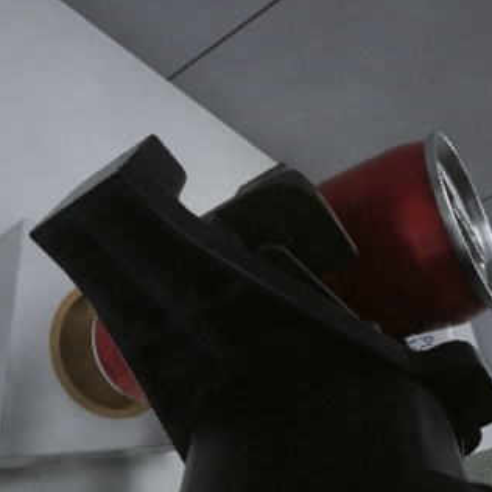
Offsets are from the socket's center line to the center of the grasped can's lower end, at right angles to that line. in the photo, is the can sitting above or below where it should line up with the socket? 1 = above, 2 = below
2
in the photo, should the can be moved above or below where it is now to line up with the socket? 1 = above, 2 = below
1
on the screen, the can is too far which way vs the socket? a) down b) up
a
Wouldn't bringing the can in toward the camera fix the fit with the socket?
No
